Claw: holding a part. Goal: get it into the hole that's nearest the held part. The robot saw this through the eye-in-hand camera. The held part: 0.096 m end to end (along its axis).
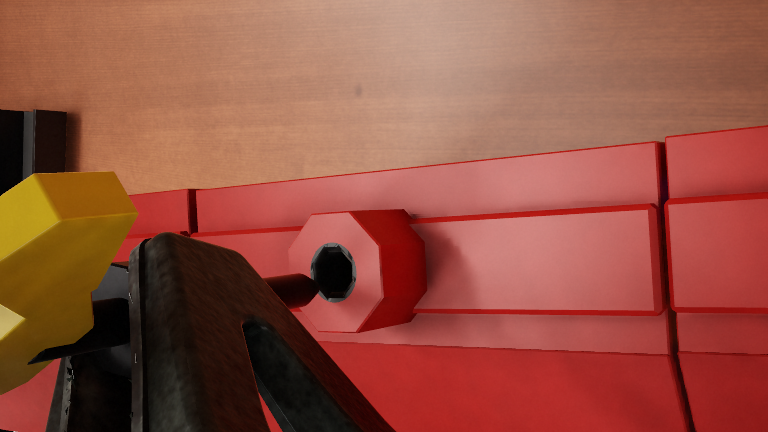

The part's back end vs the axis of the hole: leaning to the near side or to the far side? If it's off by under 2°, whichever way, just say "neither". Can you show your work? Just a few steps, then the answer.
If it were straight, the part would be seen about 41° from end-on
It's seen about 27° from end-on
Its back end leans 41 - 27 = 14° to the near side, so its leading end points to the far side
So: Near side
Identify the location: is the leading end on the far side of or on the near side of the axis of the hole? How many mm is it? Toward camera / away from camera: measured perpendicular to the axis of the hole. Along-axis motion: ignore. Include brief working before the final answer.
Leading end at [314, 287], hole at [332, 272]
Gap along the axis ≈ 1.9 mm
Pushed straight in, it lands at [321, 286]
Its miss has a component of 13.4 px to the far side
Scale that way ≈ 4.16 px/mm
Offset = 13.4 / 4.16 = 3.2 mm
So: 3.2 mm to the far side
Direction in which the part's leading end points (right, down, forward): [0.38, 0.00, 0.92]
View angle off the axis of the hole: 40°
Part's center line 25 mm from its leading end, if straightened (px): [211, 301]
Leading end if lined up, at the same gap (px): [326, 273]
